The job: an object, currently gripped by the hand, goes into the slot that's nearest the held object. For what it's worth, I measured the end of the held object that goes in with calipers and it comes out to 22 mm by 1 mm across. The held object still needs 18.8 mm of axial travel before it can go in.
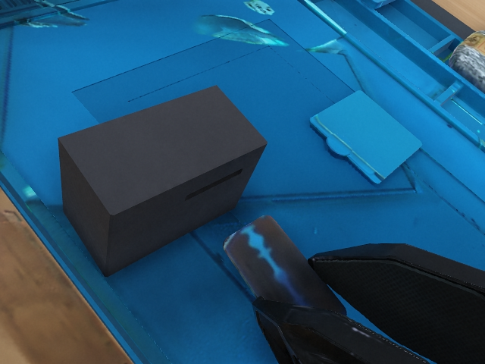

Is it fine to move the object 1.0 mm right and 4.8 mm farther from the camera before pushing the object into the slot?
No. Tilt the object's rear end 3° right and 5° closer to the camera, pivoting on its leading end. Then make that move, and push it straight in.
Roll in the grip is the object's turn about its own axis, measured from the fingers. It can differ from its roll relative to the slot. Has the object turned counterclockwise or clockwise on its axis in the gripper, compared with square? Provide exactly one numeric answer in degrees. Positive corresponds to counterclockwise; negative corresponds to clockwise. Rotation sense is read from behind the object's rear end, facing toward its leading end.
0
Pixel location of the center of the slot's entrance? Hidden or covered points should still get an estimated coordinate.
(215, 183)
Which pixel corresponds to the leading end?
(244, 226)
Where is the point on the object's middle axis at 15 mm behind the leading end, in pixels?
(273, 266)
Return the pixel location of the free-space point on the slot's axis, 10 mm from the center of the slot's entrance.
(233, 206)
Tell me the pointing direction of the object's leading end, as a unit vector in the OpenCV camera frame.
[-0.58, -0.78, 0.24]
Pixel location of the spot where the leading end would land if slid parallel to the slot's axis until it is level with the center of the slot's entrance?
(209, 181)
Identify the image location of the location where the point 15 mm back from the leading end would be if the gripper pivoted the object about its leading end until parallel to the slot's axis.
(275, 264)
